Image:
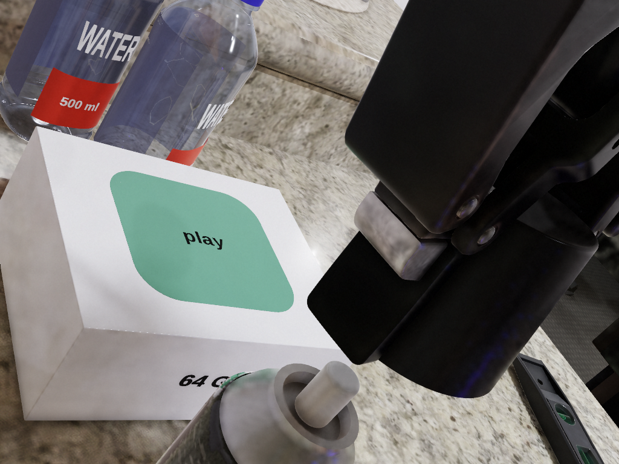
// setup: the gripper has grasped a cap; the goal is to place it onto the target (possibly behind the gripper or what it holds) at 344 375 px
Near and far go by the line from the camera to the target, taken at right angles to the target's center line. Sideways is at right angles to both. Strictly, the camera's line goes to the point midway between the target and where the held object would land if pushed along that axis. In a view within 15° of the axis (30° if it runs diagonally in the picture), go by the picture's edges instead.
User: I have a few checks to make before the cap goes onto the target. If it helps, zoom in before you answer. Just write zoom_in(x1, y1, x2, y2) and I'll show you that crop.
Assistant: zoom_in(310, 214, 560, 464)
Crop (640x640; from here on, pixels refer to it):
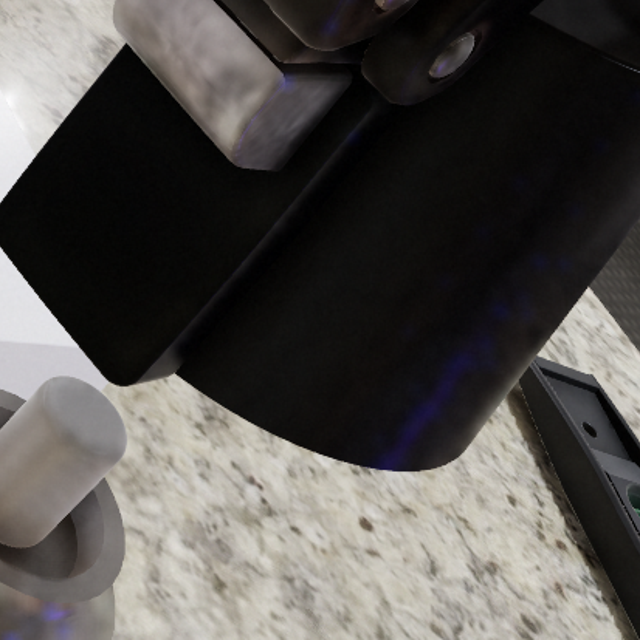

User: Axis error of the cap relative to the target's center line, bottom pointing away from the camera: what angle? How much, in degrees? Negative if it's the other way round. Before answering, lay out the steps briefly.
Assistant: Bottom at [260, 296]
10 mm back along its center line: [308, 222]
If it were straight, that would be at [320, 234]
The difference has a component of 2.1 px further from the camera
At about 4.12 px/mm, that's 2.1 / 4.12 = 0.5 mm
Its upper end leans asin(0.5 / 10) = 3° that way, so its bottom points nearer to the camera
Answer: -3

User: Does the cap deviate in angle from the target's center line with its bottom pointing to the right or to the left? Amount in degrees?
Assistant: 9° right

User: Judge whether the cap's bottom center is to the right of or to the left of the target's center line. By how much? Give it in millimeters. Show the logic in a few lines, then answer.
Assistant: Bottom at [260, 296], target at [88, 413]
Gap along the axis ≈ 24.4 mm
Pushed straight on, it lands at [125, 435]
Its miss has a component of 41.6 px to the right
Scale that way ≈ 9.14 px/mm
Offset = 41.6 / 9.14 = 4.6 mm
Answer: 4.6 mm right

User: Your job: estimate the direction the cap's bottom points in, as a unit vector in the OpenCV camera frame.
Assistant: [-0.45, 0.81, 0.38]

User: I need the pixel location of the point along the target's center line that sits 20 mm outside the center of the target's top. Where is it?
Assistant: [196, 299]

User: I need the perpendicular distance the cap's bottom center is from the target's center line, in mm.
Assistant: 5.1
